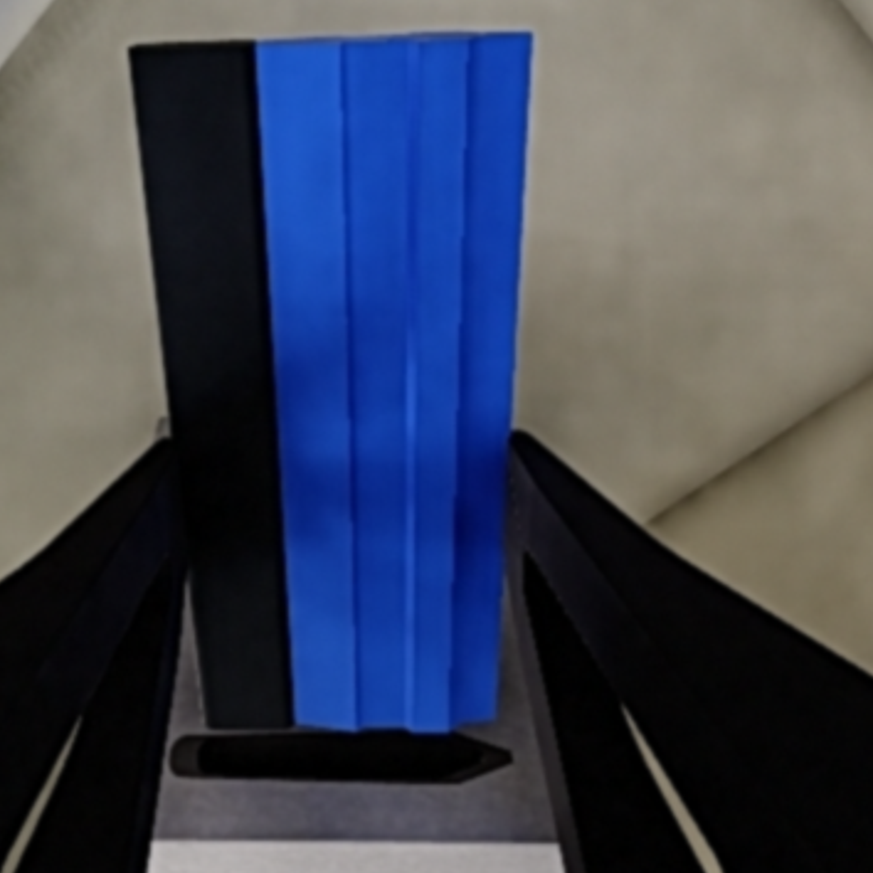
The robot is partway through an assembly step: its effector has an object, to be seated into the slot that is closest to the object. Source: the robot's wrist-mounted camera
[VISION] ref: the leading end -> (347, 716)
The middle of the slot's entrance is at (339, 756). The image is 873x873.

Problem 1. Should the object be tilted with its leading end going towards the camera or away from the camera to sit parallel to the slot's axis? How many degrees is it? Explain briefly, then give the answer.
If it were straight, the object would be seen about 32° from end-on
It's seen about 39° from end-on
Its tail end leans 39 - 32 = 7° away from the camera, so its leading end points towards the camera
=> away, 7°
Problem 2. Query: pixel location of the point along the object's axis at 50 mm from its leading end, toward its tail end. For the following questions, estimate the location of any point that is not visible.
(338, 425)
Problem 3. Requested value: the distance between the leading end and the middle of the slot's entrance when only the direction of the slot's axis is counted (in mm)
11.2 mm
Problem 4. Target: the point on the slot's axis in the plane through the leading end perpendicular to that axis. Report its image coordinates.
(338, 711)
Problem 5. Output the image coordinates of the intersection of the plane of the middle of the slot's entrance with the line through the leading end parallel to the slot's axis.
(348, 761)
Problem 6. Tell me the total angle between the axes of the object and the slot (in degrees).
7°
